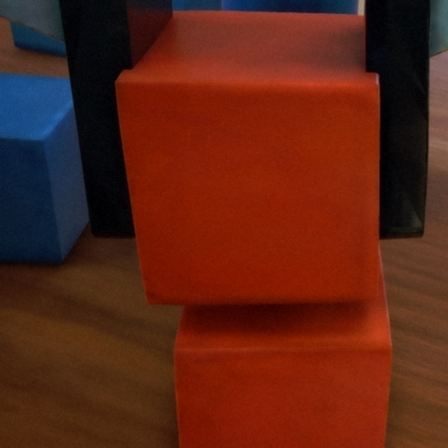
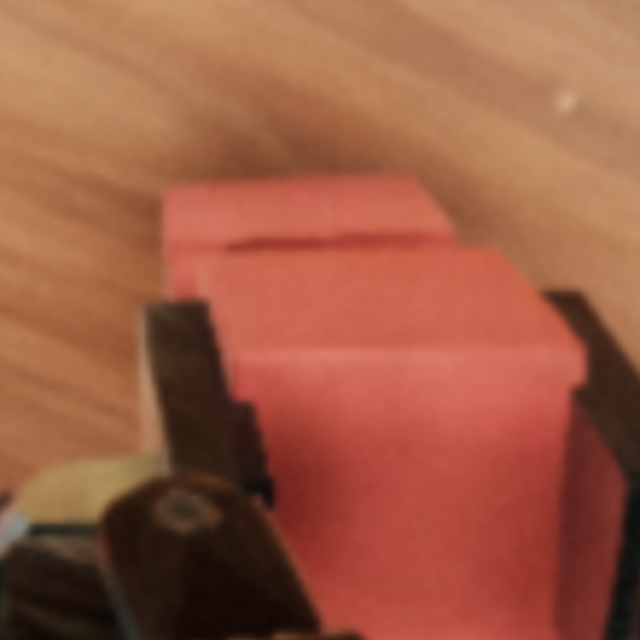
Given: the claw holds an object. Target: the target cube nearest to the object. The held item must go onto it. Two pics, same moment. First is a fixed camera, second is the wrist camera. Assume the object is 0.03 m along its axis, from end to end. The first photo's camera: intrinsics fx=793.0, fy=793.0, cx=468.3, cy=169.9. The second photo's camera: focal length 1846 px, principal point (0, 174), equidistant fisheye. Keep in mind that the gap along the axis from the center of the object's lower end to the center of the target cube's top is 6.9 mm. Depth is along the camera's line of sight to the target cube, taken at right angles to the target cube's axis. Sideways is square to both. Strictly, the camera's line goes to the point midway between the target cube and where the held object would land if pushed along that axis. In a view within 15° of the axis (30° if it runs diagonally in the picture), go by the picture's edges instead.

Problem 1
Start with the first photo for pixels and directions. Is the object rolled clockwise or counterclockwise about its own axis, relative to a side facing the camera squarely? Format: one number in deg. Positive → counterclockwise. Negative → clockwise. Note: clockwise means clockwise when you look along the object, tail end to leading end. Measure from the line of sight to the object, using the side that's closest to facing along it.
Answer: -8
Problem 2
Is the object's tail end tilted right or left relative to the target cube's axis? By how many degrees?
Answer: Left, 3°
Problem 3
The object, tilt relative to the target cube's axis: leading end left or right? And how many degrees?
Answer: Right, 3°
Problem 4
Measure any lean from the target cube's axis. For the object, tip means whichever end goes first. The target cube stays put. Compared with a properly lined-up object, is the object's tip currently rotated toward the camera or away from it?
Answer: The tip is rotated 3° toward the camera.
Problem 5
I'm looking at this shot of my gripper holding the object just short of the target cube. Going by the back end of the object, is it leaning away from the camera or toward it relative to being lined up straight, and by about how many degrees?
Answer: Away from the camera, 3°
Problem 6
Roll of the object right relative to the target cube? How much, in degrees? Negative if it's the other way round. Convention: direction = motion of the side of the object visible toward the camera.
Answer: -3
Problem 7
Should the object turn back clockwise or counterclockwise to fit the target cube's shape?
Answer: counterclockwise
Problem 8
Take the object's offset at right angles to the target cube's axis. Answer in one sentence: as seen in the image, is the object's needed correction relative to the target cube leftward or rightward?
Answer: Its needed correction is rightward.
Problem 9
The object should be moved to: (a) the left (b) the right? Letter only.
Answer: b
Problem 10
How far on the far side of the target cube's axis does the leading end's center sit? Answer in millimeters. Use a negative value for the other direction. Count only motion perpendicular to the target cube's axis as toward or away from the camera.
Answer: -0.7
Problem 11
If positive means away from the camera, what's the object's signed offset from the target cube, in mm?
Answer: -0.7 mm
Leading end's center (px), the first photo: (275, 246)
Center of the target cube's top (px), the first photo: (288, 281)
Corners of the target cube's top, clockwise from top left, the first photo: (199, 225), (379, 227), (394, 347), (171, 352)
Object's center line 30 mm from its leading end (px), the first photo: (263, 44)
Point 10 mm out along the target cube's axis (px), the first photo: (289, 225)
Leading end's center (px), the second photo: (344, 390)
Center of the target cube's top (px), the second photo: (318, 378)
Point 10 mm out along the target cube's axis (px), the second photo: (328, 408)
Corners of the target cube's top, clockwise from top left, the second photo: (166, 243), (456, 224), (461, 506), (182, 526)
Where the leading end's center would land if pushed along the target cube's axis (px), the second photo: (336, 370)
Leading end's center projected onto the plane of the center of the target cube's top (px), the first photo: (275, 284)
